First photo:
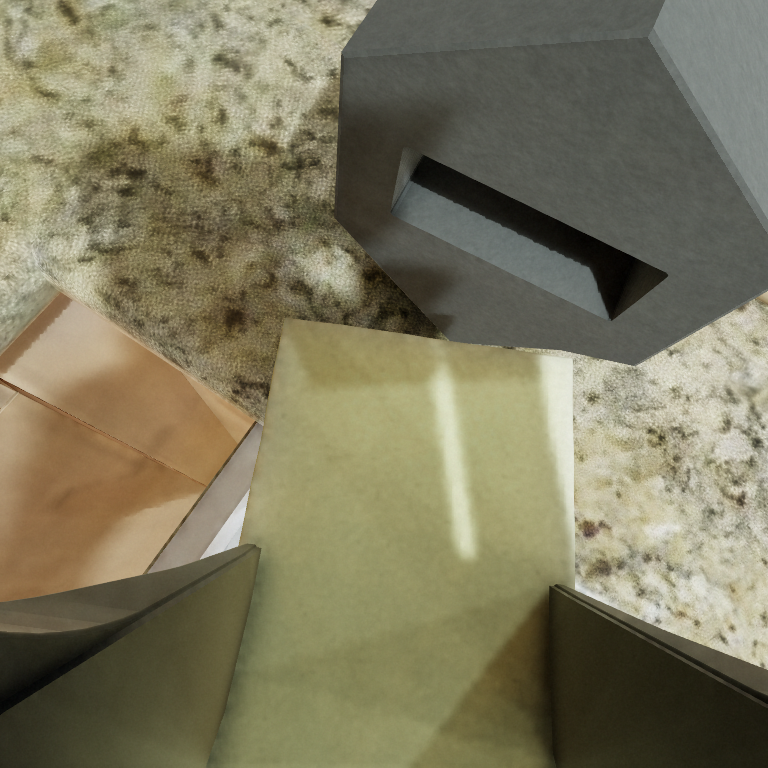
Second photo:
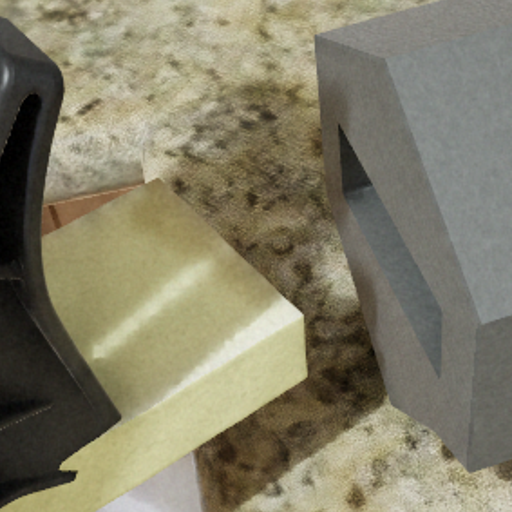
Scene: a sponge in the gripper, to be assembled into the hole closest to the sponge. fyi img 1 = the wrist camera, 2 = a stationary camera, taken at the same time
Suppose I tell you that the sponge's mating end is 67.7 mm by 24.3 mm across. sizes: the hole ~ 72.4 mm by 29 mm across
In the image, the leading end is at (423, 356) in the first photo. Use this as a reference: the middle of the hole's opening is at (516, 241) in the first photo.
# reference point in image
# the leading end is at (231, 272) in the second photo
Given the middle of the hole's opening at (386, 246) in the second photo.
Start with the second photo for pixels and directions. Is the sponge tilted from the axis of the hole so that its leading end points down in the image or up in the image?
Up
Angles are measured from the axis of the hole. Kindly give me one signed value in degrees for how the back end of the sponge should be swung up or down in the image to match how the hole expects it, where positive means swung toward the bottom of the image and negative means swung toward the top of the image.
-12°
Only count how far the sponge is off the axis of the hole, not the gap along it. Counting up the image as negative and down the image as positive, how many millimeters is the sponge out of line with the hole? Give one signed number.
-5.5 mm
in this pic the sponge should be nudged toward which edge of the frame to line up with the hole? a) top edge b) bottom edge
b
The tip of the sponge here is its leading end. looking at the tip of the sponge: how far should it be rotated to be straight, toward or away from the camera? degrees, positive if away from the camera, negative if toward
-15°
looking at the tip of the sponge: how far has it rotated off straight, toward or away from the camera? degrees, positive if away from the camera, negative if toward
+15°
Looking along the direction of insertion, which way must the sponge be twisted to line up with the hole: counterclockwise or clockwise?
clockwise
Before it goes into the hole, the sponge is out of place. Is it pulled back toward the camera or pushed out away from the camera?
Pushed out
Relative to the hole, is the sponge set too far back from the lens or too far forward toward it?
Too far back from the lens, 6.8 mm.
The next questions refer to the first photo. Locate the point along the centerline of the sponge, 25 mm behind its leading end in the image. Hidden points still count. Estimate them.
(412, 454)
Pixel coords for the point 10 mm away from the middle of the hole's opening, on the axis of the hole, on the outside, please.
(502, 270)
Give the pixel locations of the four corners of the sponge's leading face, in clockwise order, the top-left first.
(284, 314), (574, 356), (538, 391), (292, 356)
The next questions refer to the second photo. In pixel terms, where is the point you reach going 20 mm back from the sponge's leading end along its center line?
(168, 307)
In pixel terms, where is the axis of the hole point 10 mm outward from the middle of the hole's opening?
(351, 256)
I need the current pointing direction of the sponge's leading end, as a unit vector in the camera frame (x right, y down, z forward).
[0.80, -0.45, 0.40]
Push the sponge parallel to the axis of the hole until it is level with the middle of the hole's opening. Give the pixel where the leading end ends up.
(375, 228)
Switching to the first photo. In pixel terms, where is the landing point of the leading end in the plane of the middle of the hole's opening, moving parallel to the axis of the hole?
(485, 230)
